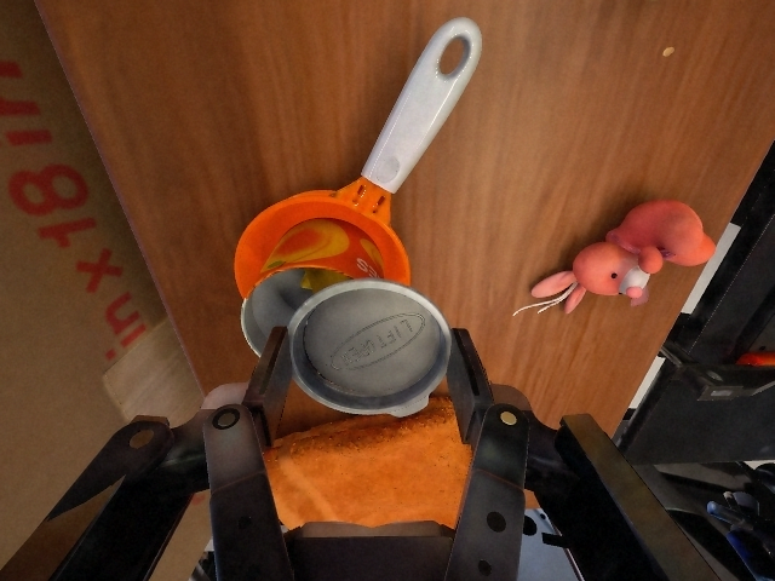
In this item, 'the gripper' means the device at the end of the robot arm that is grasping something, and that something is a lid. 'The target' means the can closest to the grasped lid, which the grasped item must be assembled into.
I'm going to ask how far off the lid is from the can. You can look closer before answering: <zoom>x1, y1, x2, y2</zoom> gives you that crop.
<zoom>120, 50, 600, 530</zoom>
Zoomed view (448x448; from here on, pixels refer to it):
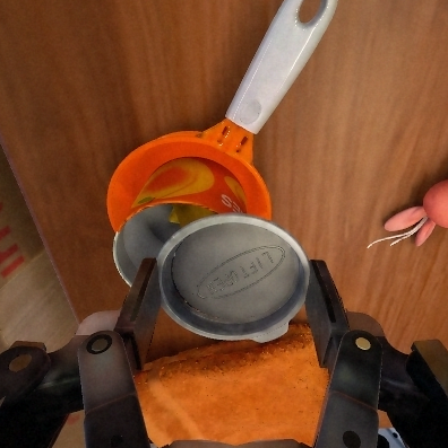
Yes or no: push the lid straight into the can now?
No. Swing the lid's rear end 4° farther from the camera, pivoting on its leading end. Shift the lid 24 mm left and 6 mm farther from the camera. Then push it straight in.
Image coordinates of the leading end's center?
x=233, y=271
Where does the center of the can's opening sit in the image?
x=182, y=260
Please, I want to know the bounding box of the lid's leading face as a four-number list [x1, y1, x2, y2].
[164, 212, 301, 321]
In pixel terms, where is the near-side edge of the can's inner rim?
x=186, y=203
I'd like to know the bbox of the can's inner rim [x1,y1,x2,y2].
[115, 202, 246, 305]
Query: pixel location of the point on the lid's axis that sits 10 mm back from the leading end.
x=233, y=286
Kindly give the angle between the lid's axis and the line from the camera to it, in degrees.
37
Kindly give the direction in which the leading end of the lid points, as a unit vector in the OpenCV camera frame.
[-0.04, -0.47, 0.88]
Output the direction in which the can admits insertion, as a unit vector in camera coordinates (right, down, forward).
[-0.03, -0.53, 0.85]
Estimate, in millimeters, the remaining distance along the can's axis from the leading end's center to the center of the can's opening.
11 mm
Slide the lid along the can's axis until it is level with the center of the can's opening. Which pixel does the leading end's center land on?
x=233, y=256
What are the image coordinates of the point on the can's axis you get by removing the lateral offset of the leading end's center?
x=178, y=276
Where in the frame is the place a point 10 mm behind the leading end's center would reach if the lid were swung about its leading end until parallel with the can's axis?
x=233, y=287
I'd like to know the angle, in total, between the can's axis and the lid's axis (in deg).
4
